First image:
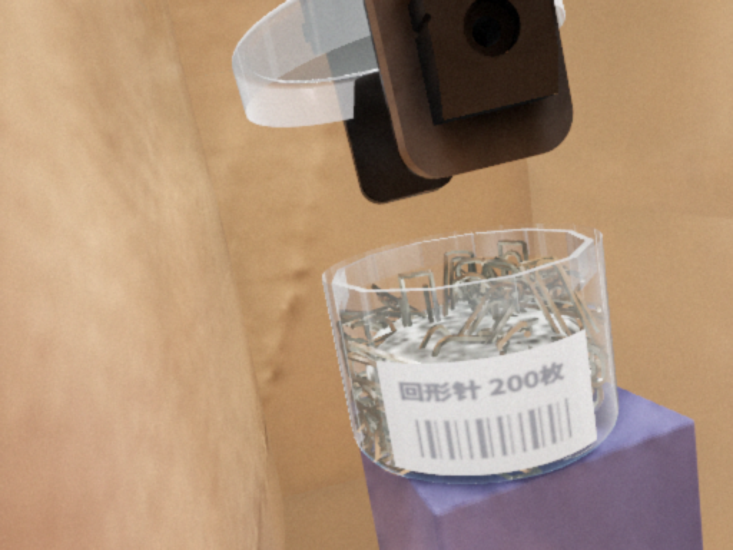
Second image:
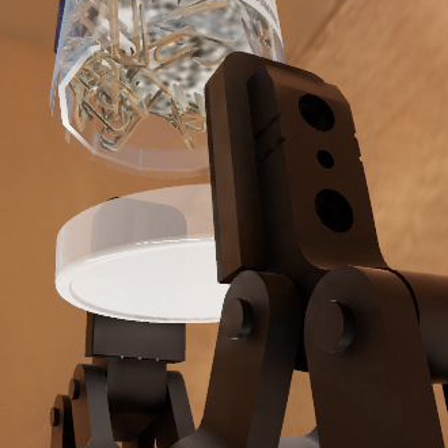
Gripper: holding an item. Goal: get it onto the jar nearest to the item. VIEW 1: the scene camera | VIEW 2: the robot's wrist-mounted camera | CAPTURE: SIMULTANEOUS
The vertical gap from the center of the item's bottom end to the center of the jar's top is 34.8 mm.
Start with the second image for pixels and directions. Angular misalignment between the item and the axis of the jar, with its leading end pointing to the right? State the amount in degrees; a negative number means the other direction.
-1
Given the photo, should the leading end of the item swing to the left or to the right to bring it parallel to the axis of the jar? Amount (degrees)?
1 degree right
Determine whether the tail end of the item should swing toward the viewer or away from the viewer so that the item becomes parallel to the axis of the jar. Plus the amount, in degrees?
8 degrees toward
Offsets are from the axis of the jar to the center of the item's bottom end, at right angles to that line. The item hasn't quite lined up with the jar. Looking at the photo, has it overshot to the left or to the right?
It has overshot to the right.
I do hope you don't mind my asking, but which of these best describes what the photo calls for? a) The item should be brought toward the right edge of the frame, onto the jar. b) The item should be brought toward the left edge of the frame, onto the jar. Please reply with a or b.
b
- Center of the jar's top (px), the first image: (456, 255)
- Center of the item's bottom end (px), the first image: (401, 76)
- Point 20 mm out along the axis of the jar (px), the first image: (441, 154)
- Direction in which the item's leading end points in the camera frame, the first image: [0.27, 0.96, 0.09]
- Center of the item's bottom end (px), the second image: (205, 246)
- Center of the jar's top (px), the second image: (170, 109)
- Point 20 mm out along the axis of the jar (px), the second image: (170, 183)
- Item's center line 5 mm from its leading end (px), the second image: (207, 271)
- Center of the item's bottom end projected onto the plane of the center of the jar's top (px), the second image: (201, 107)
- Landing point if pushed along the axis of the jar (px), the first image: (430, 264)
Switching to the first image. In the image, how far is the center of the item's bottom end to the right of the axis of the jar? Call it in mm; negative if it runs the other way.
-5
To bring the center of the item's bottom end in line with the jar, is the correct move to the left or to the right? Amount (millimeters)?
5 mm right
